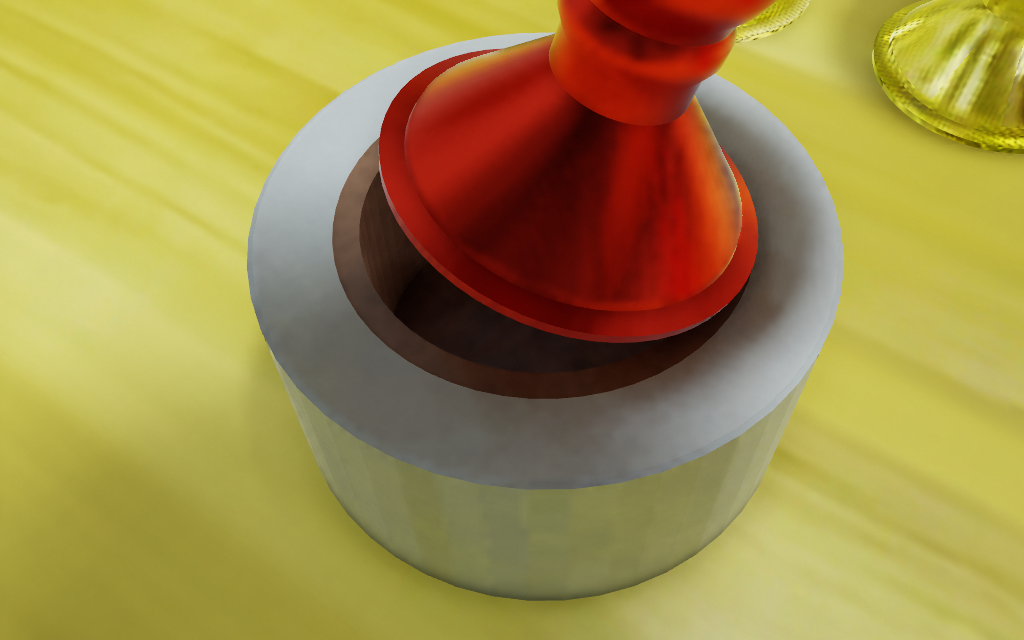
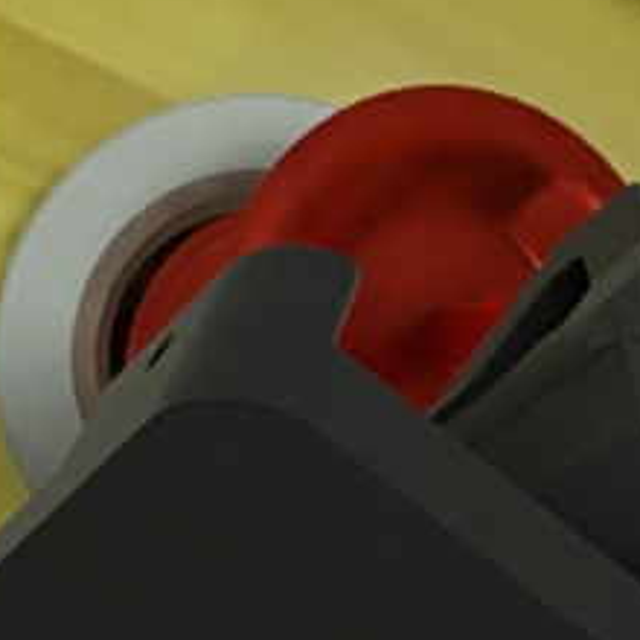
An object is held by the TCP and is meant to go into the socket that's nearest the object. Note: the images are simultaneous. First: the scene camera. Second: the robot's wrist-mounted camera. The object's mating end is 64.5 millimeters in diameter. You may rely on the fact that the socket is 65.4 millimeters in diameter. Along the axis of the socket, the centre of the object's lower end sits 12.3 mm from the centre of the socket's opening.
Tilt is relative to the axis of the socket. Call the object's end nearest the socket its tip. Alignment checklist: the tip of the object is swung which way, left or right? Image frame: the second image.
left
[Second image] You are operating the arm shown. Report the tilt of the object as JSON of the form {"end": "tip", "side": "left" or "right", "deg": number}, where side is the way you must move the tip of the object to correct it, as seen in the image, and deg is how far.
{"end": "tip", "side": "right", "deg": 16}
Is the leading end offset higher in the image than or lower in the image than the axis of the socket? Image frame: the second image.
Lower
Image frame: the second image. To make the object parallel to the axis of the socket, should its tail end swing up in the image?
No
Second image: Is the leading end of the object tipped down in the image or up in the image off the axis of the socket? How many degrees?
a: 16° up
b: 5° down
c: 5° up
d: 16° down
b
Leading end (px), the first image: (571, 184)
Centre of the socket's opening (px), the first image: (542, 217)
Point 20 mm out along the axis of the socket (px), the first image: (543, 134)
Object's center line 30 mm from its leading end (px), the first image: (638, 34)
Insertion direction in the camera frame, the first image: [0.02, 0.58, 0.82]
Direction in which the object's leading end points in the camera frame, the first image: [-0.26, 0.59, 0.76]
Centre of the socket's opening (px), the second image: (262, 357)
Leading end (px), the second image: (292, 373)
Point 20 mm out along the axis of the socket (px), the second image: (267, 357)
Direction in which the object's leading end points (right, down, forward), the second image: [-0.38, 0.09, 0.92]
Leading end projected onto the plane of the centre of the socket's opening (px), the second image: (288, 372)
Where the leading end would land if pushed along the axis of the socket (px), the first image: (569, 233)
